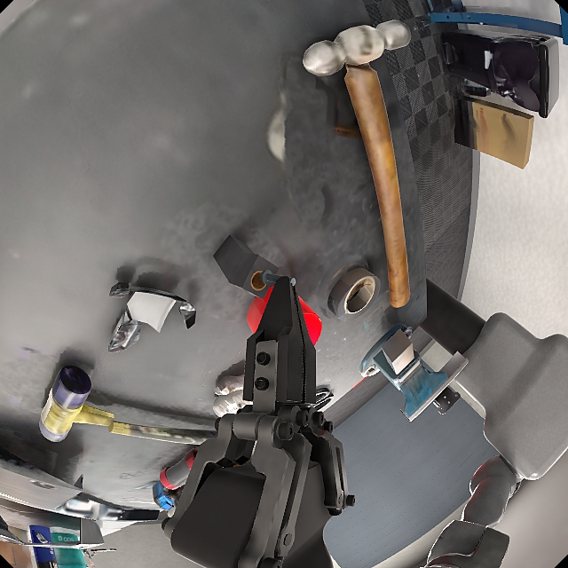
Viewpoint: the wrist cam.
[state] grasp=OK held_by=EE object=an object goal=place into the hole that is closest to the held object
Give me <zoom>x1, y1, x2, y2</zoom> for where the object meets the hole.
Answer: <zoom>230, 240, 330, 340</zoom>
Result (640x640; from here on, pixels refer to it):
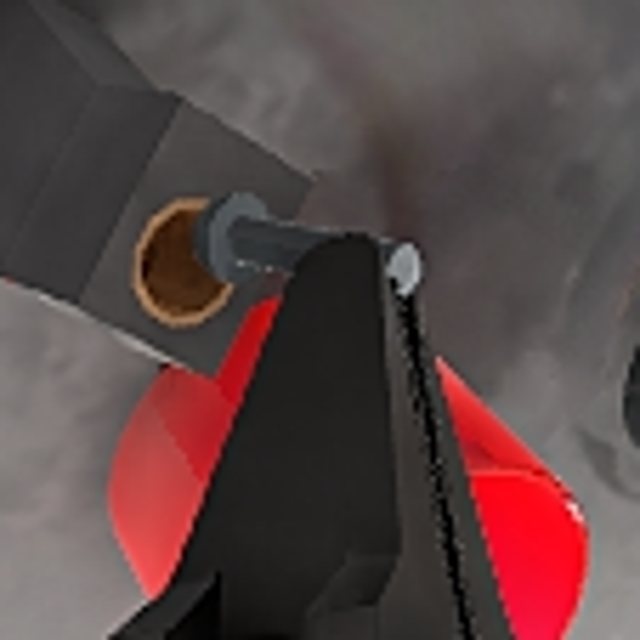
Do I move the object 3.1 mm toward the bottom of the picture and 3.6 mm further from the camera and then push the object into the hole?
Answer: No. Swing the object's tail end 3° toward the bottom of the picture and 11° nearer to the camera, pivoting on its leading end. Then make that move, and push it straight in.
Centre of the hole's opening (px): (187, 262)
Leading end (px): (209, 232)
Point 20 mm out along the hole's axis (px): (306, 298)
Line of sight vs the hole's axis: 30°
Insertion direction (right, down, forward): [-0.55, -0.15, 0.82]
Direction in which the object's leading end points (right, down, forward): [-0.71, -0.15, 0.69]
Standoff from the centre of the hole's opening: 8.5 mm
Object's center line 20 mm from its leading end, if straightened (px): (339, 267)
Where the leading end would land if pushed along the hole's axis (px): (163, 220)
